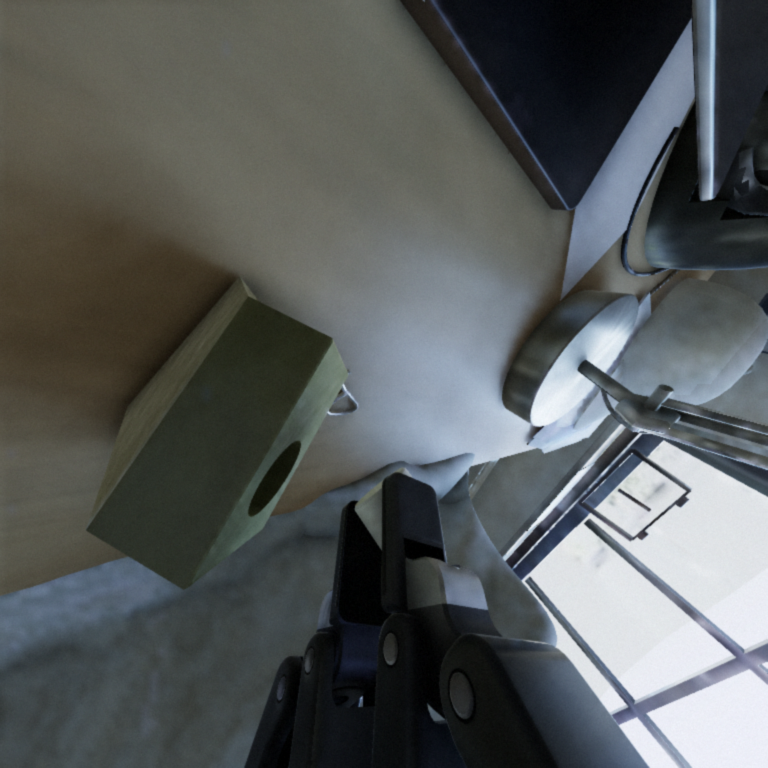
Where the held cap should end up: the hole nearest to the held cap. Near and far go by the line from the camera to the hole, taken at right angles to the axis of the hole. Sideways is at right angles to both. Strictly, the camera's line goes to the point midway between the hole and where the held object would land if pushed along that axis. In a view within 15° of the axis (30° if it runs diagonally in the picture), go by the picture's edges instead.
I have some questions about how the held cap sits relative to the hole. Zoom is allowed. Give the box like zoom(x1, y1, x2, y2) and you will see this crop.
zoom(170, 340, 410, 580)
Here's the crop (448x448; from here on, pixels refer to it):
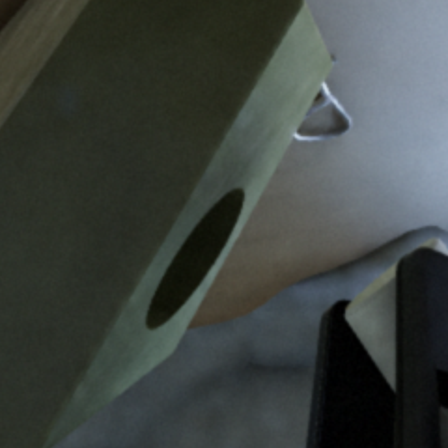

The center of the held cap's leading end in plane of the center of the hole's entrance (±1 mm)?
No
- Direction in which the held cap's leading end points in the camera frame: [-0.60, -0.77, 0.20]
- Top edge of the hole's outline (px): [242, 188]
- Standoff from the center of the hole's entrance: 38.3 mm
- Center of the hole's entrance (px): [200, 255]
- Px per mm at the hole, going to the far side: 1.2
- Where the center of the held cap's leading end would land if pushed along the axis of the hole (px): [239, 191]
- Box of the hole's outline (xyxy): [146, 187, 244, 329]
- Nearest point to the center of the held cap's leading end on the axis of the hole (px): [357, 341]

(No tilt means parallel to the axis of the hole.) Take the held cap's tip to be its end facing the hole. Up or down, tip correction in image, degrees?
Down 26°

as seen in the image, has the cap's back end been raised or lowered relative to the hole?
it's been lowered.
